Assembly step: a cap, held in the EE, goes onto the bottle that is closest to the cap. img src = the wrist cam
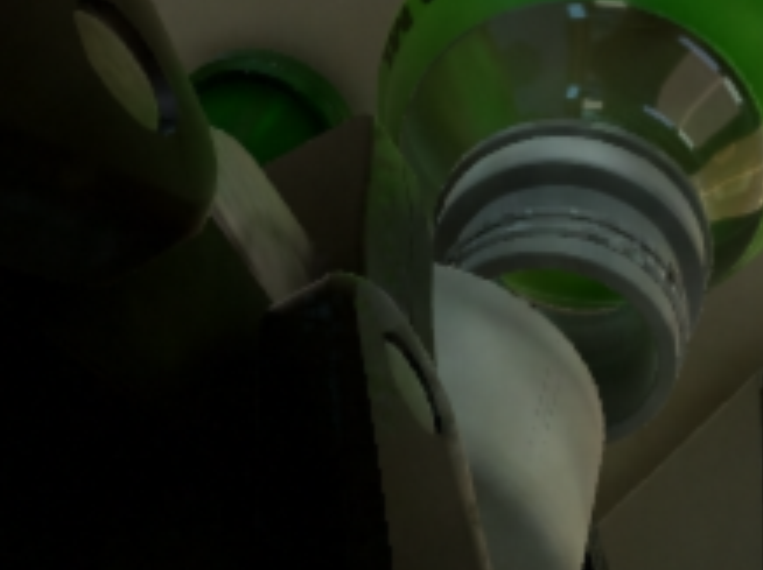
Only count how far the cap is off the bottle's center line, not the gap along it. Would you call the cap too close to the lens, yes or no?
Yes

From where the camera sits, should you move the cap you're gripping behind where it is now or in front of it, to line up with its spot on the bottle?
Behind

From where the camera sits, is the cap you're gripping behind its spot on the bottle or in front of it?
In front

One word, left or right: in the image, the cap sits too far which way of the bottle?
left

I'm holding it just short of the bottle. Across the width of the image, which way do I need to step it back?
To the right.
